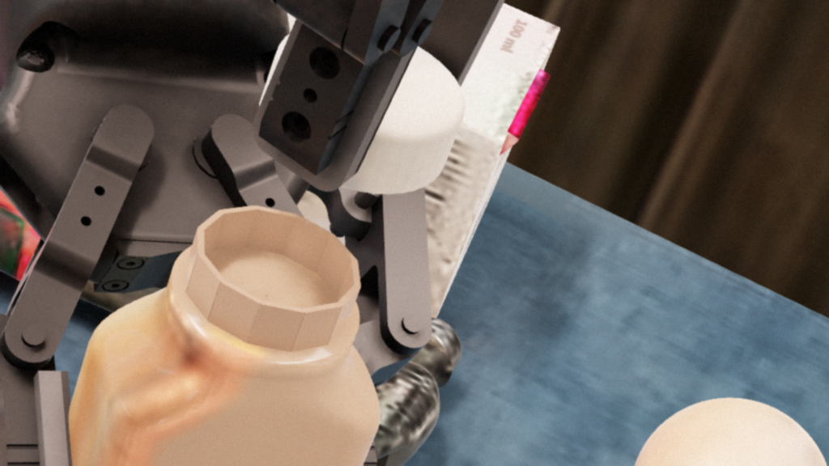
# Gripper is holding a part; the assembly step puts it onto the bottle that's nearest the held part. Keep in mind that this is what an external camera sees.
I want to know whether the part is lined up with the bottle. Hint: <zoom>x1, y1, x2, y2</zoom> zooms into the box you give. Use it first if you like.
<zoom>190, 0, 570, 380</zoom>
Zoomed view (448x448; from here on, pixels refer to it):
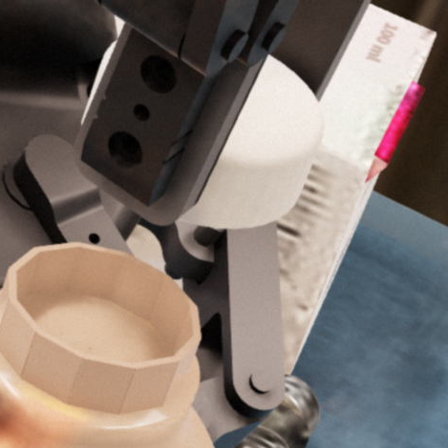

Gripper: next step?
Tilt the part's rear end 3 deg farther from the camera, pivoting on its lower end. Move the part 5.4 mm left and 23.5 mm closer to the camera. Then guide it straight on.
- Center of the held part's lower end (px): (190, 157)
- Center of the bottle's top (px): (105, 302)
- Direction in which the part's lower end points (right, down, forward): [-0.30, 0.76, 0.58]
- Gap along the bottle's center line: 19.7 mm
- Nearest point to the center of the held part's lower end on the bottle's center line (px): (137, 212)
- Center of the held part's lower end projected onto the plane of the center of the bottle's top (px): (158, 245)
